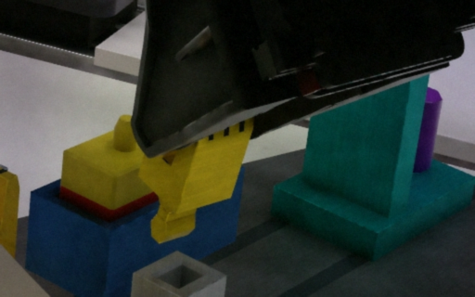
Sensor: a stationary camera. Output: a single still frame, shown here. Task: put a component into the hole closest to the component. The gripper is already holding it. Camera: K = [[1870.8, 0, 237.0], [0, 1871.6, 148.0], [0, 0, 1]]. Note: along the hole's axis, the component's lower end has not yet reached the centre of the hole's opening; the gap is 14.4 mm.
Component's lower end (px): [169, 235]
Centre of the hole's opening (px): [180, 273]
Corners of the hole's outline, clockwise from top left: [152, 274], [182, 259], [207, 272], [178, 287]
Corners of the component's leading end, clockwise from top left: [149, 235], [179, 225], [189, 236], [159, 245]
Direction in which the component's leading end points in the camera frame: [-0.25, 0.79, 0.56]
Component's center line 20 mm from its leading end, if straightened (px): [176, 178]
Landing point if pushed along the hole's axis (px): [165, 275]
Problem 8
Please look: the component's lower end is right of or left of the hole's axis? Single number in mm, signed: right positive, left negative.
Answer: -4.7
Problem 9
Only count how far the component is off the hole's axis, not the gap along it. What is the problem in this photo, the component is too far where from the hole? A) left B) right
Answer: A
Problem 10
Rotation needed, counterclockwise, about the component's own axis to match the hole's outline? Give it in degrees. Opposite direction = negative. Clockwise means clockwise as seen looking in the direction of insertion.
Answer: 10.6
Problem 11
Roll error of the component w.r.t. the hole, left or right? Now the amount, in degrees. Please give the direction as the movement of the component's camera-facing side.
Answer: Left, 10.6°
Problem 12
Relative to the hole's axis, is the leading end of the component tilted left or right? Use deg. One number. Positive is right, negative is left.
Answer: -8.4
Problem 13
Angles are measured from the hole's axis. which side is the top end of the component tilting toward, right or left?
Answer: right
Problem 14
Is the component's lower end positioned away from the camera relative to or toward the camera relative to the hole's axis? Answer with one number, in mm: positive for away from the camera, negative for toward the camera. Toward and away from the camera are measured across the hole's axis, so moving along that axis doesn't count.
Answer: -2.2
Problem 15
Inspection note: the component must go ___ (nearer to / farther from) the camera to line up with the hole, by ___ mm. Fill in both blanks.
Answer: Farther from, 2.2 mm
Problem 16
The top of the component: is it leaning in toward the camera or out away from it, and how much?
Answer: In toward the camera, 9.2 degrees
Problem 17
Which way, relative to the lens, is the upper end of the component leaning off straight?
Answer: Toward the lens
